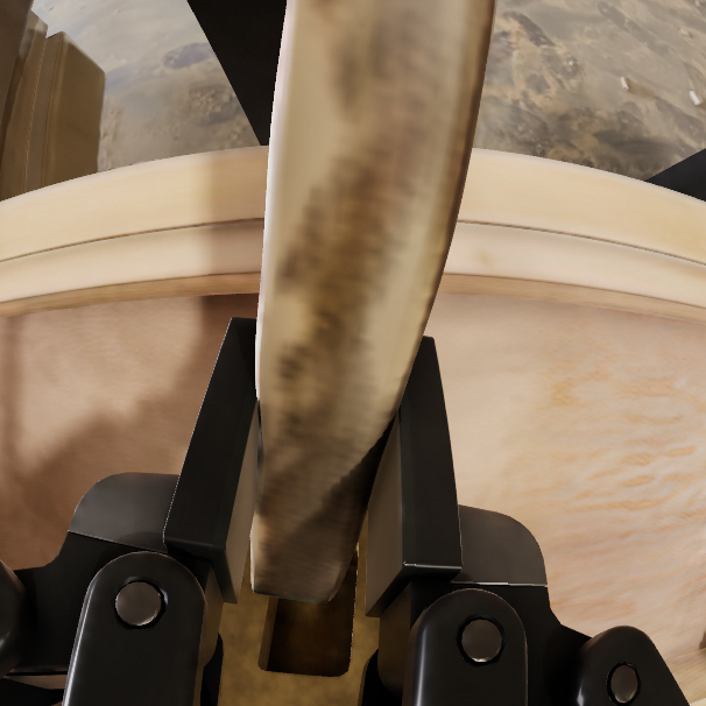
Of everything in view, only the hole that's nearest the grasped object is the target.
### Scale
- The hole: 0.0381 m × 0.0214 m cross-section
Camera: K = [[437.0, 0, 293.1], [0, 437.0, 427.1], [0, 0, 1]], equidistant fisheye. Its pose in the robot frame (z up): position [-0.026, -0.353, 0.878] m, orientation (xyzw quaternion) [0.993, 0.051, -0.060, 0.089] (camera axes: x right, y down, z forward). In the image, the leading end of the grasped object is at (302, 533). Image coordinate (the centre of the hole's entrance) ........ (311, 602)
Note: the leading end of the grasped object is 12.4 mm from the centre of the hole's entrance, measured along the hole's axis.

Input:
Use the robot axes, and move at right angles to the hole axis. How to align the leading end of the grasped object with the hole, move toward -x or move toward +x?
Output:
+x

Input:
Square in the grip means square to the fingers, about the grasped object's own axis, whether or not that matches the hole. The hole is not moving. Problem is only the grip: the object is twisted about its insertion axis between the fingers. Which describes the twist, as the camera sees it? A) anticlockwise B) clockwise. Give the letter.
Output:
B

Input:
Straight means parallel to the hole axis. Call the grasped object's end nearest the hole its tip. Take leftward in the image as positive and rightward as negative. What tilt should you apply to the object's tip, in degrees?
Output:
-9°

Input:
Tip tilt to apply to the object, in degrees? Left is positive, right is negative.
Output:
-9°

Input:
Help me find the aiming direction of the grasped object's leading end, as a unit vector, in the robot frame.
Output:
[-0.08, -0.85, -0.52]

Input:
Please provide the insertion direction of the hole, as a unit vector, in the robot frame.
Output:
[0.09, -0.85, -0.52]

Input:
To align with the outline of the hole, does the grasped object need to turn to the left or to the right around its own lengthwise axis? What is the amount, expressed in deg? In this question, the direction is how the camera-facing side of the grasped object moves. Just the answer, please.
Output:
0°

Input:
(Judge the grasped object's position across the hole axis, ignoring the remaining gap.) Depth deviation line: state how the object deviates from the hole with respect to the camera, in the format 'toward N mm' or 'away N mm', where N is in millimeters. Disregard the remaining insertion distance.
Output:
away 12.3 mm

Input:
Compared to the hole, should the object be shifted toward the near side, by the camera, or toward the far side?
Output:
Toward the near side, 12.3 mm.

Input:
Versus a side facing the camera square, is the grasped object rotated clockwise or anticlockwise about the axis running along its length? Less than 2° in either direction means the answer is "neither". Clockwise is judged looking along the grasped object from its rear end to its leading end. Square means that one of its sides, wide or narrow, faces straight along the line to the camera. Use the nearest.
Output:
neither

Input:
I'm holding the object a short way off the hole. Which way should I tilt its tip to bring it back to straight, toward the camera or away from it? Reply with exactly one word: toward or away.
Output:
toward

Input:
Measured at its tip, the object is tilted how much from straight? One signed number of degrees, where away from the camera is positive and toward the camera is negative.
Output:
+2°
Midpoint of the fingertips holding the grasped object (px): (326, 376)
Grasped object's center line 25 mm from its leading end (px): (316, 463)
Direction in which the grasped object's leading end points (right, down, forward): [-0.09, 0.74, 0.67]
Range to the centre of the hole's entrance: 11.0 cm
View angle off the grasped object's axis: 34°
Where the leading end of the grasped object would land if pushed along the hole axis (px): (305, 560)
